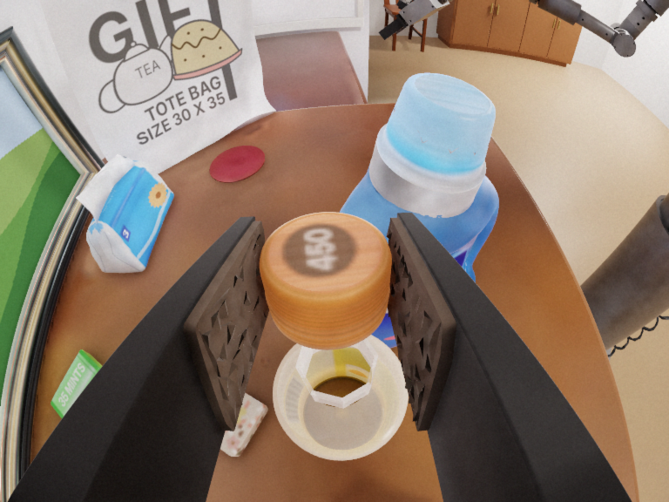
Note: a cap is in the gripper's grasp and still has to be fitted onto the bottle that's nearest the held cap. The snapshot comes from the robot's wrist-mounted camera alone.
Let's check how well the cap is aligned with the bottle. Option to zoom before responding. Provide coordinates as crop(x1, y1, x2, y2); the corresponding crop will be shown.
crop(220, 220, 440, 440)
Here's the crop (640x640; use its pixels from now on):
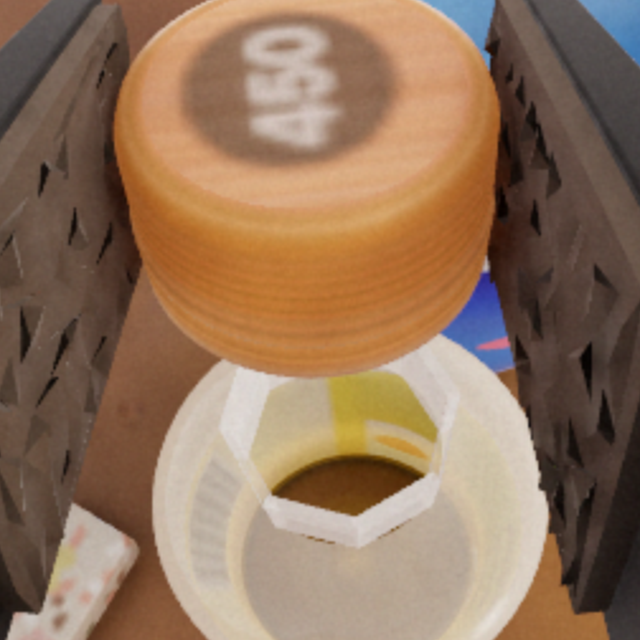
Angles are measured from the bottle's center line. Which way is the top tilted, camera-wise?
Away from the camera.
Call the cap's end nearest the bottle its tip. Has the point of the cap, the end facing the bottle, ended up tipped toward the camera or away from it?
Toward the camera
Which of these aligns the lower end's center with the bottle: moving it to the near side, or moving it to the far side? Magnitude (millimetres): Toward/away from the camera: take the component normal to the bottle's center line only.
Near side, 11.3 mm
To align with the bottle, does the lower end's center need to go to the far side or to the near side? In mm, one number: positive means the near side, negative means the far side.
11.3
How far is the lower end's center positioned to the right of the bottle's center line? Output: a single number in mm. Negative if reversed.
-0.4
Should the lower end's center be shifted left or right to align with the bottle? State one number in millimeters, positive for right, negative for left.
0.4
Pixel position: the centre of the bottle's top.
(340, 412)
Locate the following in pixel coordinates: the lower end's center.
(315, 231)
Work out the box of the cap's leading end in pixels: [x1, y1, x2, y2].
[145, 111, 487, 380]
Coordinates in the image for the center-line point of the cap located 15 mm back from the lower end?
(305, 117)
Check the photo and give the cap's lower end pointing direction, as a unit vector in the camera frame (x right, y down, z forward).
[0.04, 0.73, 0.68]
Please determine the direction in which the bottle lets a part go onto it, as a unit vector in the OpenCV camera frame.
[0.04, 0.58, 0.81]
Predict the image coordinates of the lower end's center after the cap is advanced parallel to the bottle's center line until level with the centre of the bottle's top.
(325, 319)
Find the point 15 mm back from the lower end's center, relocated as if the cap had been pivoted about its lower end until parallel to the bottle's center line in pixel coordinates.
(305, 145)
